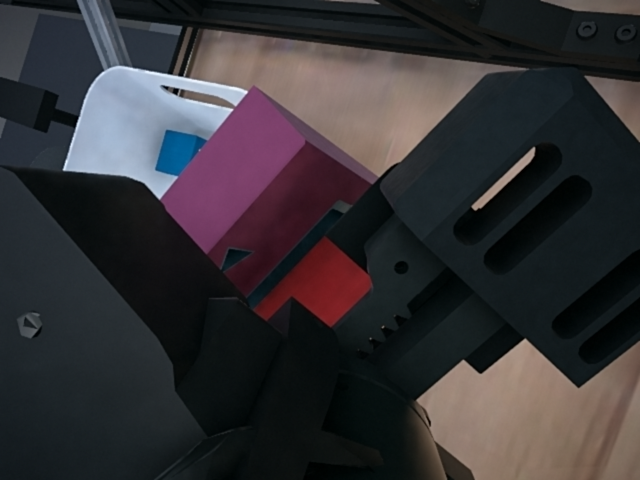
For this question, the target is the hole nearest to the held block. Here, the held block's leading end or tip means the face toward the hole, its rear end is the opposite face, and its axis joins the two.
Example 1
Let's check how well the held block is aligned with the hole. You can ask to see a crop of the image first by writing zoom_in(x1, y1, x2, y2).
zoom_in(200, 140, 440, 380)
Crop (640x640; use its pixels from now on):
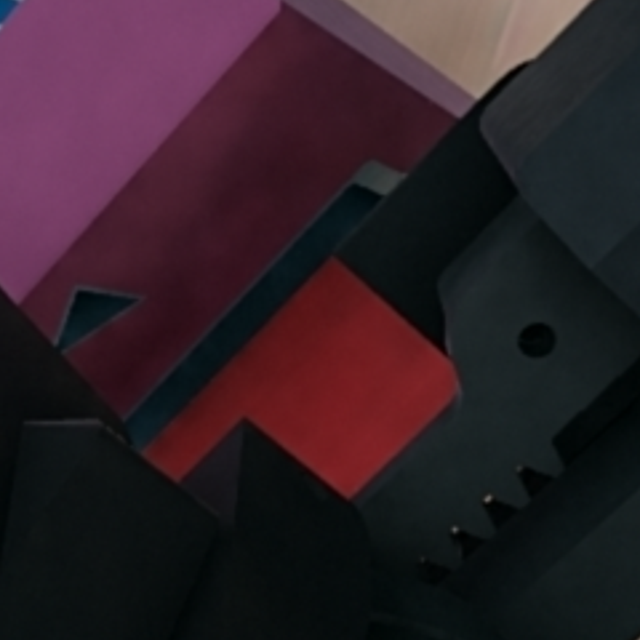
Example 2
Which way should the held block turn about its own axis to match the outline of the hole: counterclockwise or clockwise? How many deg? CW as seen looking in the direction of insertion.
1 deg counterclockwise
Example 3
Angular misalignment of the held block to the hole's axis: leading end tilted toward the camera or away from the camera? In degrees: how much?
1 deg toward
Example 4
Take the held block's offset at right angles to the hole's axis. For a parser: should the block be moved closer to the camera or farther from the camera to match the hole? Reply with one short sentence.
It should be moved closer to the camera.
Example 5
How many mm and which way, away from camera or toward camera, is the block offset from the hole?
11.5 mm away from the camera.
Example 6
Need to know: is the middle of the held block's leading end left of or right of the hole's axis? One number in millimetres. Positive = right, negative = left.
+0.3
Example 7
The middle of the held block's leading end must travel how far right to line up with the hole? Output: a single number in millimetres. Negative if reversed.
-0.3
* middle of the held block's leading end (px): [256, 356]
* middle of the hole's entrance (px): [236, 334]
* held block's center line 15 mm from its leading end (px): [312, 426]
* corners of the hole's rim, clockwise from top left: [352, 181], [394, 199], [136, 466], [79, 469]
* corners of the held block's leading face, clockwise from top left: [367, 215], [402, 229], [158, 479], [109, 483]
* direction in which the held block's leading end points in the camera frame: [-0.61, -0.70, 0.37]
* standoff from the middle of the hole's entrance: 0.3 mm
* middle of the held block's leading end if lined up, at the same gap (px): [237, 336]
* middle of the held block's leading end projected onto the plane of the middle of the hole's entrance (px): [254, 354]
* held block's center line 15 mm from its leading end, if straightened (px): [311, 426]
